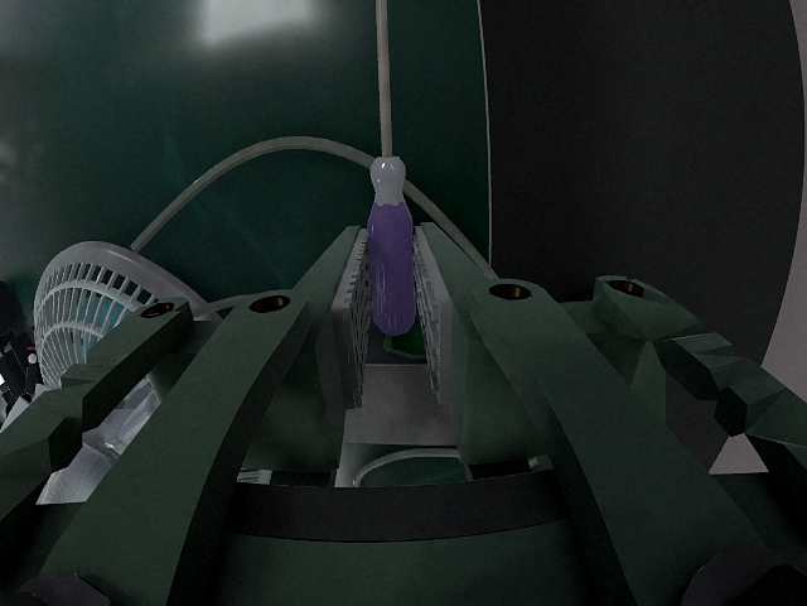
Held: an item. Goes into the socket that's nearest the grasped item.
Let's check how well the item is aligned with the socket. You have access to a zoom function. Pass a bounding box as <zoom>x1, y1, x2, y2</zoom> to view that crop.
<zoom>330, 170, 560, 400</zoom>
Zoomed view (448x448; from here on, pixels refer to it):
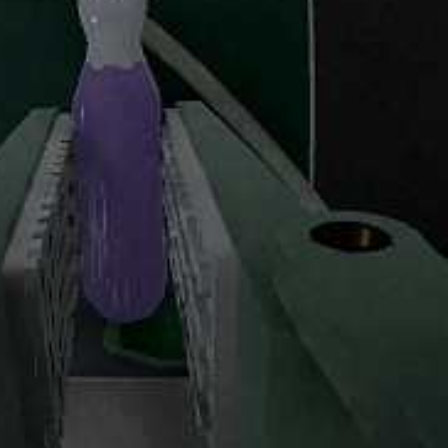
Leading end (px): [126, 307]
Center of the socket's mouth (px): [173, 330]
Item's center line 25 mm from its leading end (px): [120, 187]
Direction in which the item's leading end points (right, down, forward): [0.03, 0.88, 0.48]
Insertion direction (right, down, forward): [0.05, 0.92, 0.38]
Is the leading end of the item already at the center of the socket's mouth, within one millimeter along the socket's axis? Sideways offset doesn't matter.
Yes
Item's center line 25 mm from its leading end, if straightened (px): [118, 182]
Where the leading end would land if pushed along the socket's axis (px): [127, 311]
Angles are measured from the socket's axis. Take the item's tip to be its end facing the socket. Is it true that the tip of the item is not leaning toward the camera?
Yes
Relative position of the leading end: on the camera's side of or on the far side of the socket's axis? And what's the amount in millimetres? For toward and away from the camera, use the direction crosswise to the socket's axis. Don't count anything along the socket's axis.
8.5 mm to the far side
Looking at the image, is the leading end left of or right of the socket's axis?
Left
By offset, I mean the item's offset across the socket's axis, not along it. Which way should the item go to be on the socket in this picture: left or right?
right
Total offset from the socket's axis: 12.0 mm
